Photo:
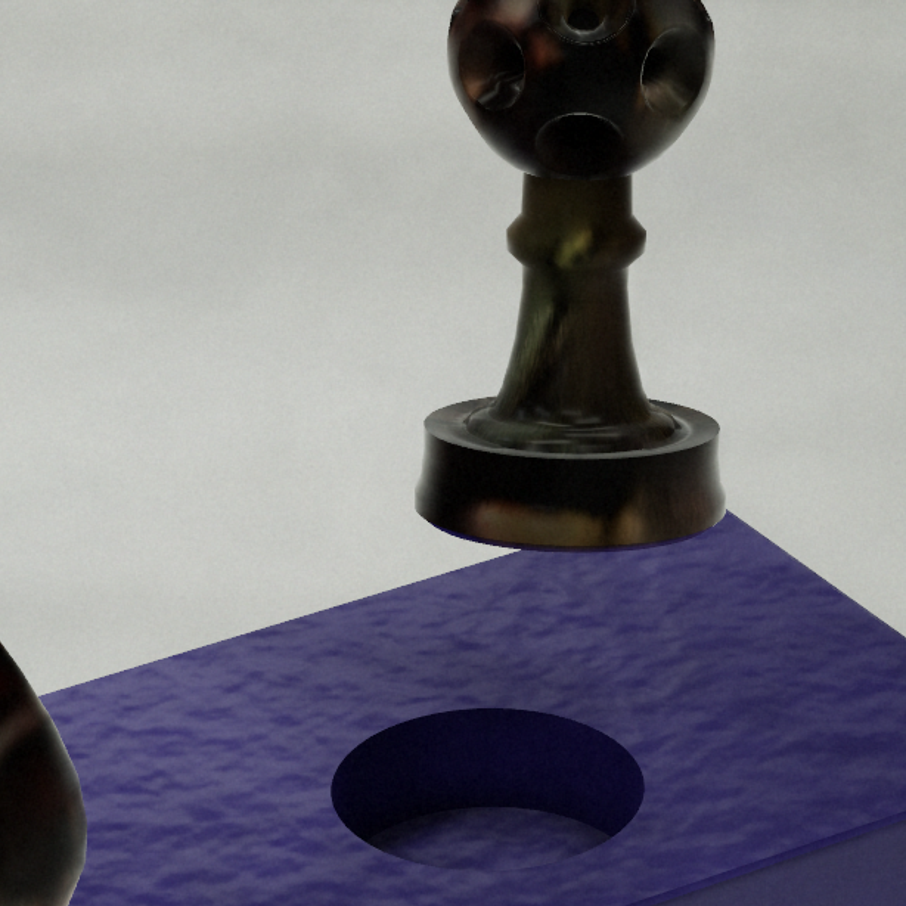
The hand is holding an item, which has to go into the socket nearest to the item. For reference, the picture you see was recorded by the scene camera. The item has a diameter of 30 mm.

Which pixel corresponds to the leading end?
x=569, y=518
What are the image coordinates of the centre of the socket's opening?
x=487, y=787
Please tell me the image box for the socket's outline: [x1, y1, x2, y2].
[331, 708, 644, 871]
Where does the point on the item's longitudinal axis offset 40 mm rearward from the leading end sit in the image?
x=582, y=108
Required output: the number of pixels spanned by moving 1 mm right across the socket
10.1
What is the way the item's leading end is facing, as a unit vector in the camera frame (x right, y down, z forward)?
[-0.01, 0.95, 0.30]
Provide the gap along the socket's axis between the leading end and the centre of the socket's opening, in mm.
29 mm
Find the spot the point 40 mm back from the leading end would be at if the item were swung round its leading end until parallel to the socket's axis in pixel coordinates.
x=566, y=137
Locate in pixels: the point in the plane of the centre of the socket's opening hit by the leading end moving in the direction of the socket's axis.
x=571, y=771
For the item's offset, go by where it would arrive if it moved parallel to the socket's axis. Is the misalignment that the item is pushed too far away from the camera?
Yes
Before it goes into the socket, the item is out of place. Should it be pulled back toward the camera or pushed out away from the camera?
Pulled back
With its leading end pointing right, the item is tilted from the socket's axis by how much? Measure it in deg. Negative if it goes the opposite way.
-2.4
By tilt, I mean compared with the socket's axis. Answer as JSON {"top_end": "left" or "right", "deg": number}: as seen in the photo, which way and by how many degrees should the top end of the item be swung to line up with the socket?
{"top_end": "left", "deg": 2.4}
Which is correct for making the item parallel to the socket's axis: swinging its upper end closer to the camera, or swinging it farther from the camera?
closer
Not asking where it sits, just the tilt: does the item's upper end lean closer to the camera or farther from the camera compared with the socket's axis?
farther
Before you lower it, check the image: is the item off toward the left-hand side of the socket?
No
